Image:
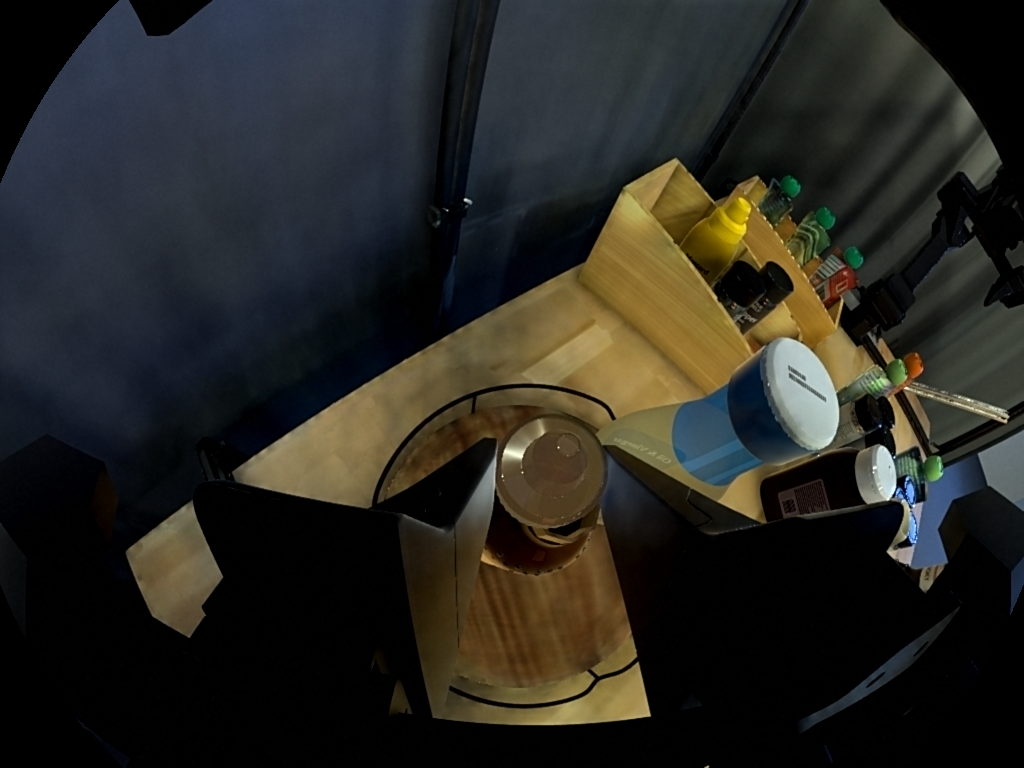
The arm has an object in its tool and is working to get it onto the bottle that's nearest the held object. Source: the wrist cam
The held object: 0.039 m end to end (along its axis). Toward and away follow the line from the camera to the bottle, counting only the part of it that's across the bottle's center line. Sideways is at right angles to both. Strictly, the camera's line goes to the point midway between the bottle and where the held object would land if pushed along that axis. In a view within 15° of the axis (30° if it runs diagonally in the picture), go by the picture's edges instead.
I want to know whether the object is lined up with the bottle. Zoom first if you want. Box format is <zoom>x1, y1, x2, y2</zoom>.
<zoom>430, 370, 690, 630</zoom>
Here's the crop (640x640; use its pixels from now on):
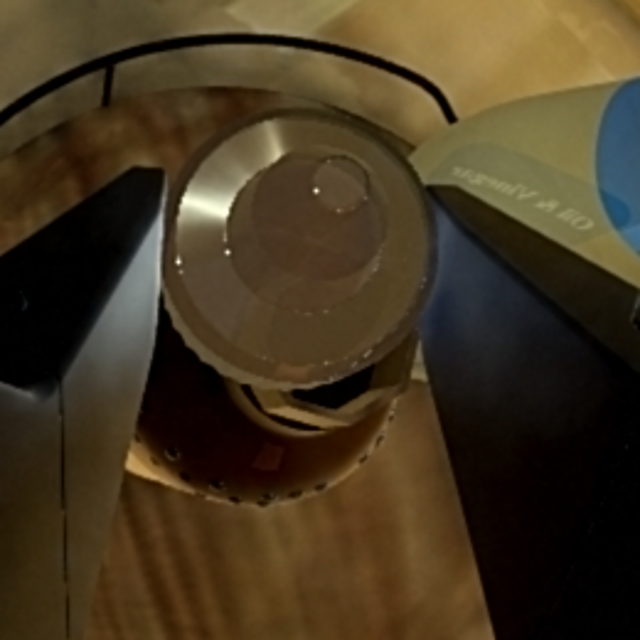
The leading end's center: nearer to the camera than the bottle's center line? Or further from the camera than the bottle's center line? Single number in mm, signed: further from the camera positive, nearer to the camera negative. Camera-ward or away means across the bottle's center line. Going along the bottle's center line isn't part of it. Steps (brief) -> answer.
Leading end at (284, 265), bottle at (340, 337)
Gap along the axis ≈ 18.0 mm
Pushed straight on, it lands at (249, 290)
Its miss has a component of 60.2 px nearer to the camera
Scale that way ≈ 6.81 px/mm
Offset = 60.2 / 6.81 = 8.8 mm
Final answer: -8.8
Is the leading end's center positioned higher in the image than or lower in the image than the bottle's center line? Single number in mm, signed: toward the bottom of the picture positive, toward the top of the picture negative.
-11.8
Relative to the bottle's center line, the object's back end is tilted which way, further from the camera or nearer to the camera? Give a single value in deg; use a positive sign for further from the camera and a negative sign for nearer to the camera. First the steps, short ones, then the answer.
If it were straight, the object would be seen about 20° from end-on
It's seen about 12° from end-on
Its back end leans 20 - 12 = 8° nearer to the camera, so its leading end points further from the camera
Final answer: -8
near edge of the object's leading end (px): (170, 322)
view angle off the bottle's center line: 20 deg
